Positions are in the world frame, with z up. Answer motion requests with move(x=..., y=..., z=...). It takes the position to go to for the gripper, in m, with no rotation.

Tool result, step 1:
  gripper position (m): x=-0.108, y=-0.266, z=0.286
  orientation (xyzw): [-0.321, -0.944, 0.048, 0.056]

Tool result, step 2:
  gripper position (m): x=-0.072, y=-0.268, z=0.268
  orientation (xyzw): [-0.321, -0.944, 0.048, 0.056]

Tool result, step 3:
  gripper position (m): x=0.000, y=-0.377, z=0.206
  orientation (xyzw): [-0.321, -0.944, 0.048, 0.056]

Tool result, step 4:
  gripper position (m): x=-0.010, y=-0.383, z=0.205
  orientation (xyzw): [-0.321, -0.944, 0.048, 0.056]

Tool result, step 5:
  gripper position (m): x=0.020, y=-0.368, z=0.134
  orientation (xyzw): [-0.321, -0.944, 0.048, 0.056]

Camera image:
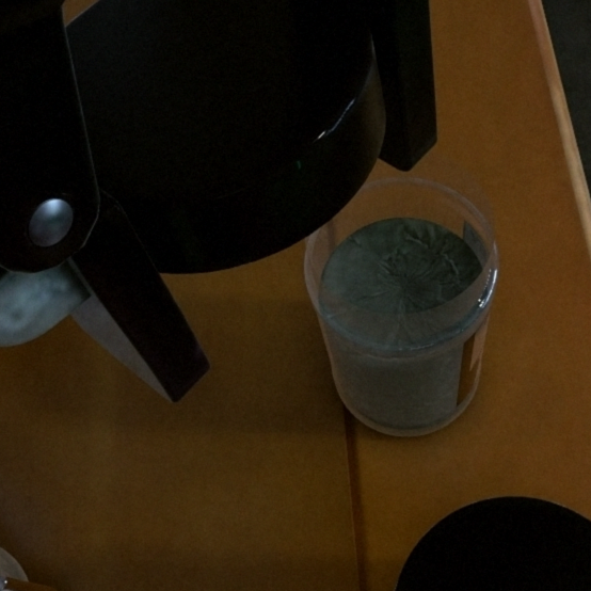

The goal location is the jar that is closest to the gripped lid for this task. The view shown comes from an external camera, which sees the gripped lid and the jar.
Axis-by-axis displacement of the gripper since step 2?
x=0.092, y=-0.100, z=-0.134
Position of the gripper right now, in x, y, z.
x=0.020, y=-0.368, z=0.134
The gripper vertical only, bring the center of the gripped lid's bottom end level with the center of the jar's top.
move(x=0.020, y=-0.368, z=0.055)
